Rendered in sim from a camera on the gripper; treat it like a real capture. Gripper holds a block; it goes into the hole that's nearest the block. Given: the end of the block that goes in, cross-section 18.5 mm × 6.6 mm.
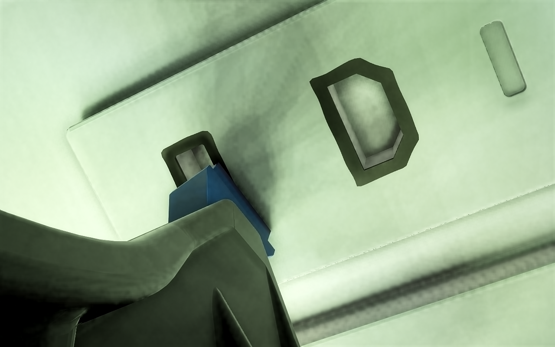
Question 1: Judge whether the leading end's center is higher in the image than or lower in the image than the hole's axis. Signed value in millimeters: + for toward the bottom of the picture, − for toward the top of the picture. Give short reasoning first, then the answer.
Leading end at (233, 205), hole at (208, 190)
Gap along the axis ≈ 0.9 mm
Pushed straight in, it lands at (234, 204)
Its miss has a component of 11.9 px toward the bottom of the picture
Scale that way ≈ 4.48 px/mm
Offset = 11.9 / 4.48 = 2.7 mm
Answer: +2.7
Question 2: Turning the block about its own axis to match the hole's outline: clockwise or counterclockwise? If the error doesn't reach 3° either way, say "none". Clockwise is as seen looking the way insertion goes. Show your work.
Across its leading end, its midline runs from (206, 170) to (259, 239)
Matched to the hole, that would run from (213, 166) to (252, 242)
So it's rolled about 11° counterclockwise
Answer: Clockwise
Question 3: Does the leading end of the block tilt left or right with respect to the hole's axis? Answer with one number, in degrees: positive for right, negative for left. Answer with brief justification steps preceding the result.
Leading end at (233, 205)
10 mm back along its center line: (223, 221)
If it were straight, that would be at (220, 220)
The difference has a component of 3.3 px right
At about 4.94 px/mm, that's 3.3 / 4.94 = 0.7 mm
Its back end leans asin(0.7 / 10) = 4° that way, so its leading end points left
Answer: -4
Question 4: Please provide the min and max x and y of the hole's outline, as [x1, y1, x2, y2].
[173, 143, 243, 236]
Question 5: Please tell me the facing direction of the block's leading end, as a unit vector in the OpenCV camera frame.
[0.11, -0.27, 0.96]
